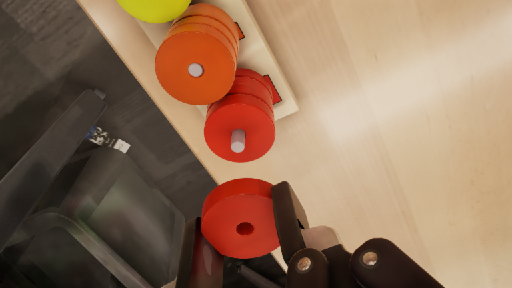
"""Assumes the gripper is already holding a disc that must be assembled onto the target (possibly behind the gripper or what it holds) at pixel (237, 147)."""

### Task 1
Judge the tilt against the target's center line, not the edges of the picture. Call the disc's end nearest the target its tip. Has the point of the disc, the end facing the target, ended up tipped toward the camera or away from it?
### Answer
Away from it
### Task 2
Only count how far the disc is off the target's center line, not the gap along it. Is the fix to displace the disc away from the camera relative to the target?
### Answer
No
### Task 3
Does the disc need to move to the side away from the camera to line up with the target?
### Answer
No
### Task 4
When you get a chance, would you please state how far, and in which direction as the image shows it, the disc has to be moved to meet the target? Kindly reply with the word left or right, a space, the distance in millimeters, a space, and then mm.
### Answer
left 5.0 mm
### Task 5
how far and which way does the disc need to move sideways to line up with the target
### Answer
5.0 mm left
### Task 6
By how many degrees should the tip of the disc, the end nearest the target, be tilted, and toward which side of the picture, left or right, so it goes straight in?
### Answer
3° to the right
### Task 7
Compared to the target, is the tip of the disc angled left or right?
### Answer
Left.
